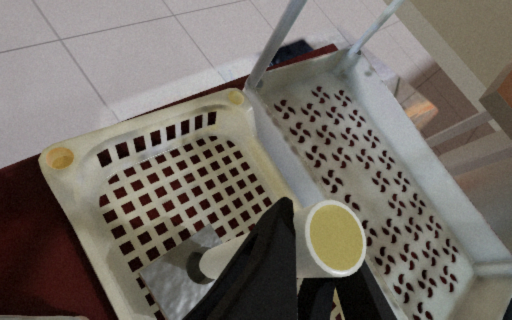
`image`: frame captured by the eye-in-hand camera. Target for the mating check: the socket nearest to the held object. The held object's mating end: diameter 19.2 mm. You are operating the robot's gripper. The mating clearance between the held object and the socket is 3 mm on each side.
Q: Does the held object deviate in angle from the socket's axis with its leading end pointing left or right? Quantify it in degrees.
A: 0°

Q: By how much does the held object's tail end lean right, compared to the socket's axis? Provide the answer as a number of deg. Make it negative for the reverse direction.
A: 0

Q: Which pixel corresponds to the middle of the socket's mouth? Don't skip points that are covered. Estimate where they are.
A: x=204, y=265

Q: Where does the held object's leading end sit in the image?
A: x=209, y=264

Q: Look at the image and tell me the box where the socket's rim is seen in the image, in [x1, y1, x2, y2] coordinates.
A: [186, 246, 221, 284]

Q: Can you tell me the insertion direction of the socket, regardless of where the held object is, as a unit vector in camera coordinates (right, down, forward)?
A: [-0.38, 0.38, 0.84]

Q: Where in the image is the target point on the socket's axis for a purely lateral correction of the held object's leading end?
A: x=205, y=264

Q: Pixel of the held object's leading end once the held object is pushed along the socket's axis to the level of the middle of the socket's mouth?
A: x=208, y=264

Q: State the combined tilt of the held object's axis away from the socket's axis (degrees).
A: 0°
